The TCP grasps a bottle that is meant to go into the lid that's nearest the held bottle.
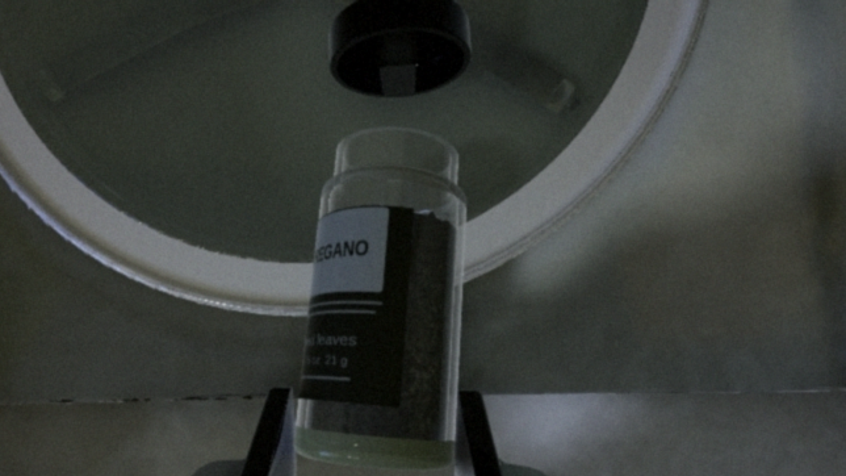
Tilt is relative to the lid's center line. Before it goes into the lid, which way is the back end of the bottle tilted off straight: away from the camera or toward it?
The back end is tilted 7° toward the camera.
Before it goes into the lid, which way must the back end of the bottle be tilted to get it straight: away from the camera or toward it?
The back end must be tilted 7° away from the camera.
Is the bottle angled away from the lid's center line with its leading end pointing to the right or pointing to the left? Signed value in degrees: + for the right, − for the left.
+7
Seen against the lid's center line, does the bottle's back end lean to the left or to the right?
Left
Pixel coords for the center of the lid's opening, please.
(400, 66)
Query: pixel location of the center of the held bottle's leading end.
(397, 157)
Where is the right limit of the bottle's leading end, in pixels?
(458, 159)
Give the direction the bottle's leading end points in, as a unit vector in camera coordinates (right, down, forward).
[0.09, -0.97, 0.22]
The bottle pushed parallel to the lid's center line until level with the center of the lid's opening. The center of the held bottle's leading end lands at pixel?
(392, 63)
